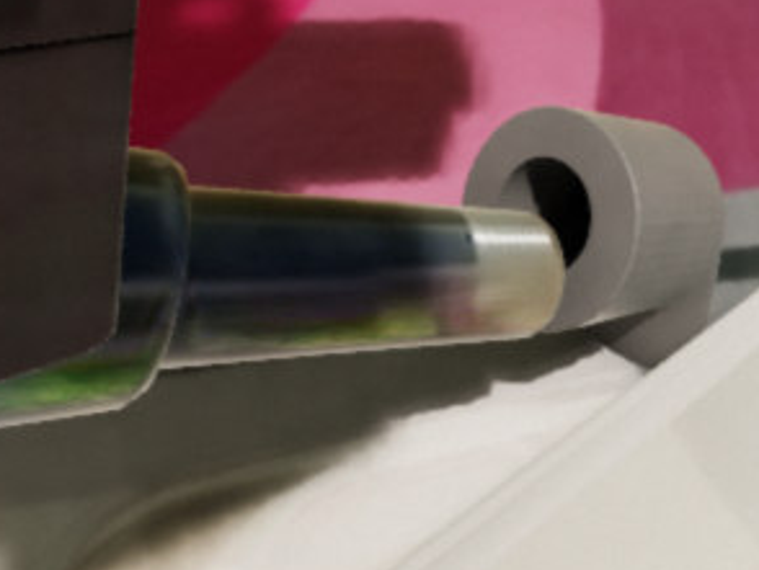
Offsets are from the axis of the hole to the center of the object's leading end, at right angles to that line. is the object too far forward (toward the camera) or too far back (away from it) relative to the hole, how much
too far forward, 2.5 mm
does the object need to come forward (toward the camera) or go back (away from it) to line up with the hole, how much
back, 2.5 mm
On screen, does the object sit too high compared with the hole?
No
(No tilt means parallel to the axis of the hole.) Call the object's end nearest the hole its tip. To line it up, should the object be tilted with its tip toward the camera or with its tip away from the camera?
Tilt it 14° with its tip away from the camera.
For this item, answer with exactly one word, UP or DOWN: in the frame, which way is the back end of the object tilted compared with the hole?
UP
